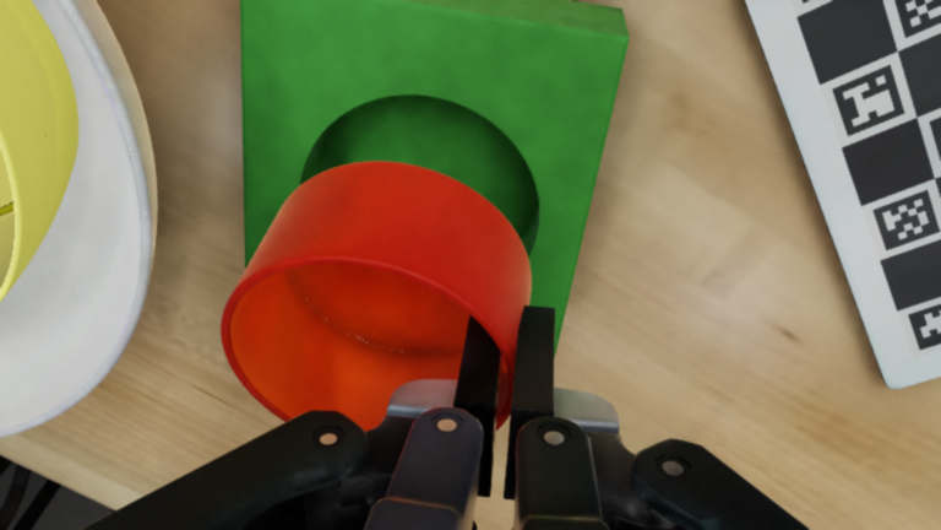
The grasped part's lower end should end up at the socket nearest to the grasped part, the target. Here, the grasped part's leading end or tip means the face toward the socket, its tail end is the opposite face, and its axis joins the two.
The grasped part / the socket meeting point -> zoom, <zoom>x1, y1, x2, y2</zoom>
<zoom>230, 0, 690, 460</zoom>
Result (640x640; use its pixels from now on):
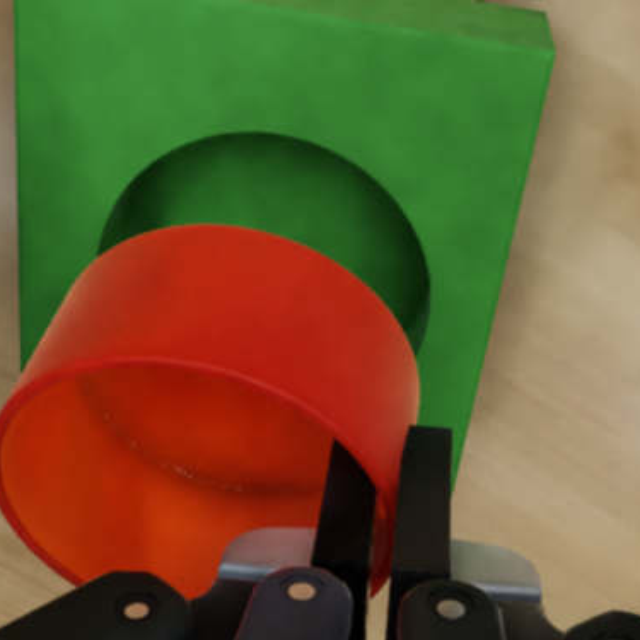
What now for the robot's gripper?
Tilt the grasped part's tail end 13° toward the camera, pivoting on its leading end. Shift the grasped part 2.8 mm away from the camera. Then slide it straight in.
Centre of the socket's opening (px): [261, 295]
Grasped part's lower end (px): [240, 365]
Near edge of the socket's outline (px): [316, 144]
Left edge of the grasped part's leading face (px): [69, 306]
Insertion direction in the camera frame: [0.11, -0.50, 0.86]
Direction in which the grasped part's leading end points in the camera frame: [0.16, -0.67, 0.72]
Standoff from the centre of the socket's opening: 31.4 mm
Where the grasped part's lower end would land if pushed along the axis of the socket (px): [269, 285]
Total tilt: 13°
